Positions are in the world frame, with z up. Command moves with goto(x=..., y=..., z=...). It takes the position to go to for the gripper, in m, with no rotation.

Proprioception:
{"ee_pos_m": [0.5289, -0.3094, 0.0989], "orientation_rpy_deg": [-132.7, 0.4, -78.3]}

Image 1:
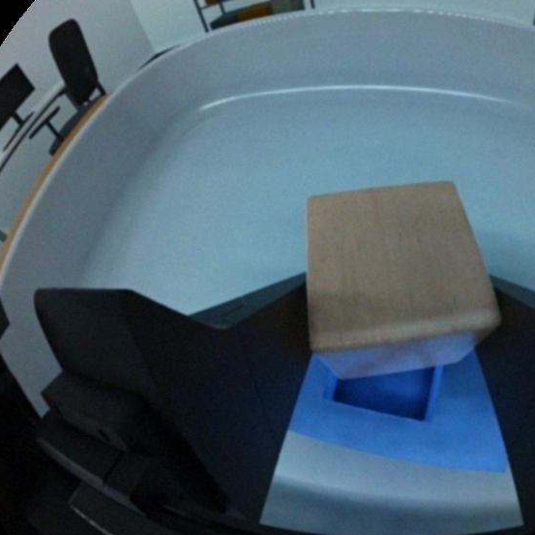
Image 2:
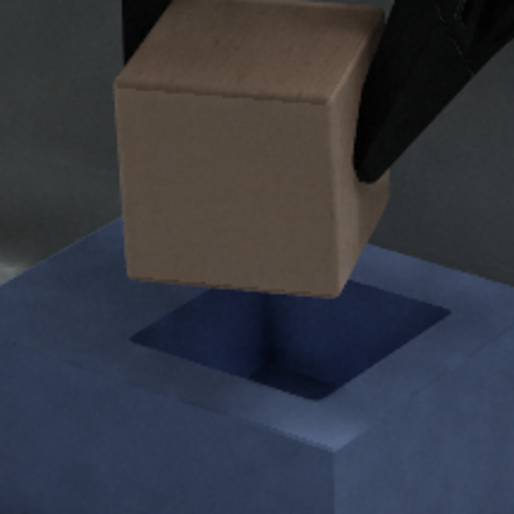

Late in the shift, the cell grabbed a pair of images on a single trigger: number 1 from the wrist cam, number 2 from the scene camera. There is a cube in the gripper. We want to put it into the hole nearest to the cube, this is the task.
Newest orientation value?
[-132.7, 0.4, -78.3]
